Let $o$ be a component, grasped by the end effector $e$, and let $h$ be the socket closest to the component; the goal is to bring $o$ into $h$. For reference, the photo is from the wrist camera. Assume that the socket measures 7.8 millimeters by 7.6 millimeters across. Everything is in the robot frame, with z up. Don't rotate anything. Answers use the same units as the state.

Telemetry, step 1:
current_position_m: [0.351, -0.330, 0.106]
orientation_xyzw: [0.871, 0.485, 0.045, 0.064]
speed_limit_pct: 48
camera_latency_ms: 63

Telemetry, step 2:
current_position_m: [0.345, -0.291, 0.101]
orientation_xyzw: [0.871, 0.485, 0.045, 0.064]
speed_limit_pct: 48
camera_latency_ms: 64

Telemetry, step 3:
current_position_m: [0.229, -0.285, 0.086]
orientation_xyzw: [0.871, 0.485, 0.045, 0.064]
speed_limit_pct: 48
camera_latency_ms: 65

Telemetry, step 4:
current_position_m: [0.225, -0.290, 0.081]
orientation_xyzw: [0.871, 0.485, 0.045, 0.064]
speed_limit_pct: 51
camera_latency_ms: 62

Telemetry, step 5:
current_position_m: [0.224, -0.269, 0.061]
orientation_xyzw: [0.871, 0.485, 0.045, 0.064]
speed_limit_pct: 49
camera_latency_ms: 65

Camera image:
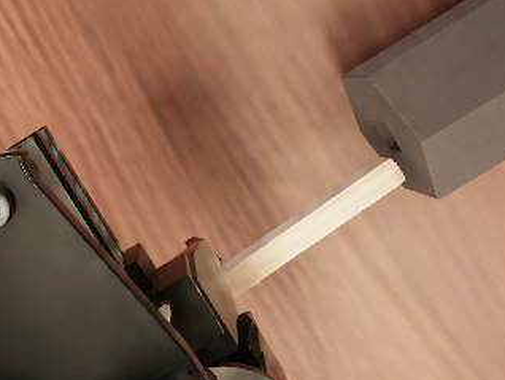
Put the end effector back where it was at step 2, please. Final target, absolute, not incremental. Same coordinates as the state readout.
[0.345, -0.291, 0.101]
